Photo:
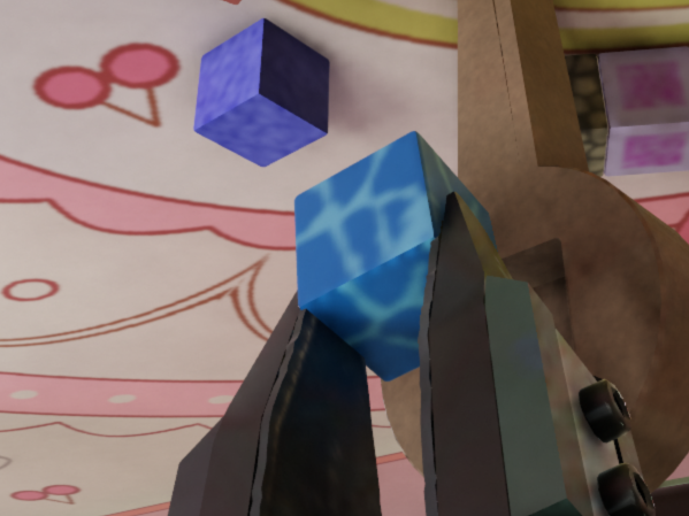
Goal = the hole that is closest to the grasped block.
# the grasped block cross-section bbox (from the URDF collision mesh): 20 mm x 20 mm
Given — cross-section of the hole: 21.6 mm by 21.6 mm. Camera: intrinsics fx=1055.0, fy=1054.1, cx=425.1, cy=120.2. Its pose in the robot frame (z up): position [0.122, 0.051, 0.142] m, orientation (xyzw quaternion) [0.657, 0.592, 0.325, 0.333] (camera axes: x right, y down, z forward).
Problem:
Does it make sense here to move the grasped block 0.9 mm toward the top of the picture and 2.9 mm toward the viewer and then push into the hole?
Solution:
No. That move goes the wrong way. Tilt the grasped block's tail end 13 degrees toward the bottom of the picture, pivoting on its leading end. Turn it 13 degrees clockwise, as seen from its tail end. Shift the grasped block 0.9 mm toward the top of the picture and 2.9 mm away from the viewer. Then guide it straight in.
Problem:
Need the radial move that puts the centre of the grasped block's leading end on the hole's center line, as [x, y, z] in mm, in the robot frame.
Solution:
[1.0, -1.4, -2.5]
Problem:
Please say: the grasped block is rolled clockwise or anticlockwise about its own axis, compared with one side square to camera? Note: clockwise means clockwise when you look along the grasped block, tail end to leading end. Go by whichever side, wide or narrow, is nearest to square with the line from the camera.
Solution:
clockwise
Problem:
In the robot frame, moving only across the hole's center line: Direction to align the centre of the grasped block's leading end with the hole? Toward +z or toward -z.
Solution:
-z
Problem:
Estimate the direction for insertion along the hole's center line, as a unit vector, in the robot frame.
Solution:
[0.83, 0.57, 0.00]
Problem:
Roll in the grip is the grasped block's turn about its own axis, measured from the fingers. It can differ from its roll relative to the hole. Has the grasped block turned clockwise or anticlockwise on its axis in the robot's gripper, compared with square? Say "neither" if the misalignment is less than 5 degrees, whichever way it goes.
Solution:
neither
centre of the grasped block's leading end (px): [440, 296]
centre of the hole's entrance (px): [507, 322]
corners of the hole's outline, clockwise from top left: [448, 279], [560, 236], [576, 373], [455, 410]
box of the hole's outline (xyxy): [448, 236, 576, 410]
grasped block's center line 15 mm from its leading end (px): [379, 236]
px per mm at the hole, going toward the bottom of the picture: 6.7
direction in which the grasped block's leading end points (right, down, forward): [0.53, 0.61, 0.59]
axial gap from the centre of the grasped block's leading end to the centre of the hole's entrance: 18.6 mm
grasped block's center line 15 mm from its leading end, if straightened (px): [366, 259]
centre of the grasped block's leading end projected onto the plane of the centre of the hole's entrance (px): [518, 335]
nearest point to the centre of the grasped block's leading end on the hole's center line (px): [429, 283]
